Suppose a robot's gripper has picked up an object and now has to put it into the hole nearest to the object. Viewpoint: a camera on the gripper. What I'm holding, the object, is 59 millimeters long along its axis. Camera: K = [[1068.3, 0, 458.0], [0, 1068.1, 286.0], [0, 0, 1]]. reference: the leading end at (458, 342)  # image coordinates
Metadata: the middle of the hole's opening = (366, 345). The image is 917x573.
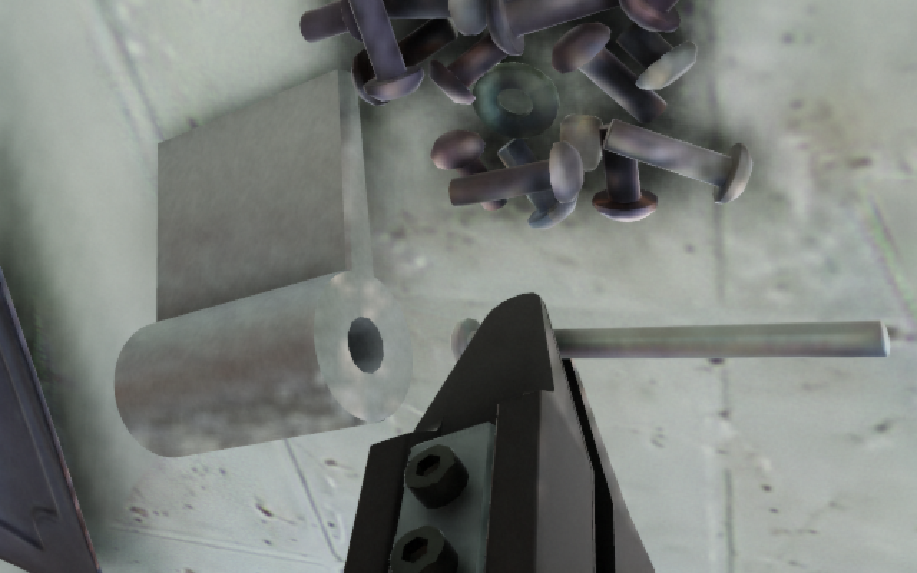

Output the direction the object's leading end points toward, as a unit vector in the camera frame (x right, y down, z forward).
[-0.73, 0.05, 0.68]
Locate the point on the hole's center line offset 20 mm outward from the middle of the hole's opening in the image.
(481, 319)
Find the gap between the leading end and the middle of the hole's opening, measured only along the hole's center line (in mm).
14 mm
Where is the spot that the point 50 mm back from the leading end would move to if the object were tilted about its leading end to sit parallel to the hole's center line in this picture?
(818, 266)
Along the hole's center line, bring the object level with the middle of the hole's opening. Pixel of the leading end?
(381, 359)
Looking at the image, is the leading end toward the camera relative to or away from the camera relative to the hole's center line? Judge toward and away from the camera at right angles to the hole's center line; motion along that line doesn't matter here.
away
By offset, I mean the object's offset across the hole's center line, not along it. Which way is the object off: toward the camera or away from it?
Away from the camera, 3 mm.
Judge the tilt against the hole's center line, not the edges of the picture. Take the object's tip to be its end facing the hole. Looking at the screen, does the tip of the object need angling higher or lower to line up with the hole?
Lower
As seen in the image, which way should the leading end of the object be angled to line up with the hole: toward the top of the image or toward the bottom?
bottom
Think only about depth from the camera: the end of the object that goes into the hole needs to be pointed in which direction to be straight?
Toward the camera
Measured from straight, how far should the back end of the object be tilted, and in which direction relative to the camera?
10°, away from the camera
